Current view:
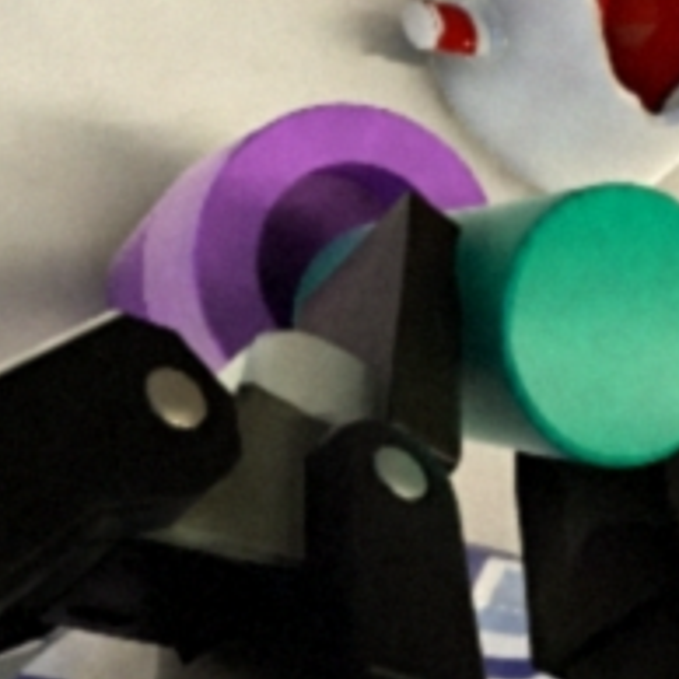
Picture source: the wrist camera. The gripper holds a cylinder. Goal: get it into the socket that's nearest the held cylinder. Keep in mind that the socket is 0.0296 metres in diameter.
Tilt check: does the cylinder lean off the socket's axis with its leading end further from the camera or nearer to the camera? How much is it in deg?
0°
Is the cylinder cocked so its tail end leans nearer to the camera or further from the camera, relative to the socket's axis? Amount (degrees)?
0°
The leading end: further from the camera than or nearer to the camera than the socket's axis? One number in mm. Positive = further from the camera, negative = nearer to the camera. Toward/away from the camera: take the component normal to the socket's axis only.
3.3
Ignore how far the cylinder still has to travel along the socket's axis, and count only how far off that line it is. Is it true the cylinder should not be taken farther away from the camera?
Yes
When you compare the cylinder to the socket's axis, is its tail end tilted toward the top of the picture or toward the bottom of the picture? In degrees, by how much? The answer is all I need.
down, 1°
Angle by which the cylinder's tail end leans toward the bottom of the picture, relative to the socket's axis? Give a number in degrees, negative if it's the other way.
1
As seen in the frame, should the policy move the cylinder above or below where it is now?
Above
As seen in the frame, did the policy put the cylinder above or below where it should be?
Below
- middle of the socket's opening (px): (358, 265)
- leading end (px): (387, 322)
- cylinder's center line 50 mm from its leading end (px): (574, 325)
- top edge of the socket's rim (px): (348, 161)
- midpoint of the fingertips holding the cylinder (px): (495, 340)
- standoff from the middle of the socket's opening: 0.6 mm
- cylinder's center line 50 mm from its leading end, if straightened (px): (571, 313)
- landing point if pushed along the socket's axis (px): (385, 322)
